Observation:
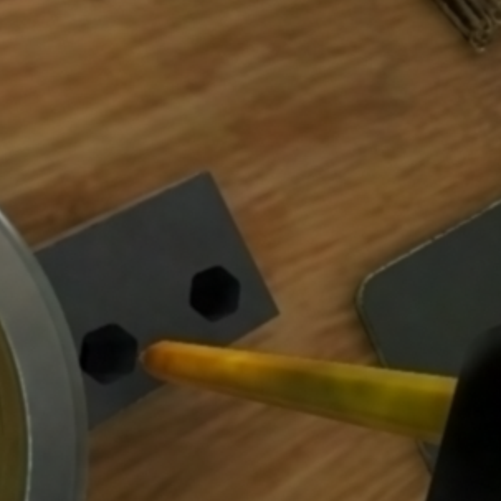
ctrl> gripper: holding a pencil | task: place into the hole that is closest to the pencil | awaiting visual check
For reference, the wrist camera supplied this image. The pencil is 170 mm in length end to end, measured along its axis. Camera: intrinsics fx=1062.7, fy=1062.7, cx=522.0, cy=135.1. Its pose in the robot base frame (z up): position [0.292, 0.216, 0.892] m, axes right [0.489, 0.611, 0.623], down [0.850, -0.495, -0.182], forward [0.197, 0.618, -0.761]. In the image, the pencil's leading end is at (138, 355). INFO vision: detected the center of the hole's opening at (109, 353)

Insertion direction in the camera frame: [-0.62, 0.18, 0.76]
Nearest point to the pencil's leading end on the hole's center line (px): (123, 352)

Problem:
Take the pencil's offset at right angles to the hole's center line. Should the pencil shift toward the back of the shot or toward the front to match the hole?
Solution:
Toward the front

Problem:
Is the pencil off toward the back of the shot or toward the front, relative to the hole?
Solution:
Toward the back
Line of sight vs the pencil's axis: 15 degrees
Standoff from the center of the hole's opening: 9 mm

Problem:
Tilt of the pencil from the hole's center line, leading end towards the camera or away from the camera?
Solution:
Away

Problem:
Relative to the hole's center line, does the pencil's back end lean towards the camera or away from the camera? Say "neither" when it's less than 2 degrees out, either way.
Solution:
Towards

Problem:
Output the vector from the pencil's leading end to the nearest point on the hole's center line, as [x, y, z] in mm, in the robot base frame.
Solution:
[-2.4, -2.1, 0.0]

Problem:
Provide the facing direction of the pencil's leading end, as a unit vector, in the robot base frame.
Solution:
[-0.02, 0.09, -1.00]
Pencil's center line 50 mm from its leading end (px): (217, 369)
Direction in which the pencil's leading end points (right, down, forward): [-0.57, 0.12, 0.81]

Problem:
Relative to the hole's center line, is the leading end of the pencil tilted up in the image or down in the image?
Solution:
Up

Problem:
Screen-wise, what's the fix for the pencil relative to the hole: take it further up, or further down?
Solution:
Take it further up on the screen.

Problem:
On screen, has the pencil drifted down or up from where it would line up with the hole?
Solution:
Down

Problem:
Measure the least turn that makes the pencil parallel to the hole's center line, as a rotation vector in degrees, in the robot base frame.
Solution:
[-5, -1, 0]
